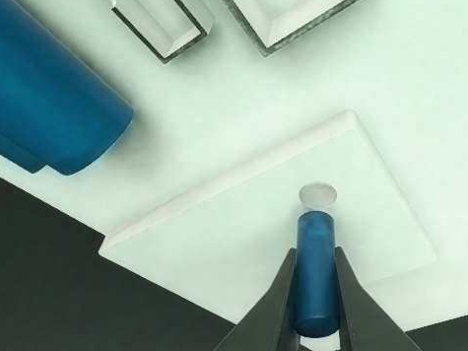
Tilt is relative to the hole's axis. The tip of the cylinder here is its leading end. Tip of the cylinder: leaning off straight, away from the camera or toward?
Away

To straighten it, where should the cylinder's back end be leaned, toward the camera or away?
It should be leaned away from the camera.

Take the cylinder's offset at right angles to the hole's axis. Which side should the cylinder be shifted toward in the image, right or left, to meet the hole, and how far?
Right, 0.8 mm

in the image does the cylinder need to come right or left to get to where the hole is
right

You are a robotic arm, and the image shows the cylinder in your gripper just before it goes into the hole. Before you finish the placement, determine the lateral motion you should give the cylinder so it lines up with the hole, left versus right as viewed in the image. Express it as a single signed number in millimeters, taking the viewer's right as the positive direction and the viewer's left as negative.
+0.8 mm

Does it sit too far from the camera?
Yes.
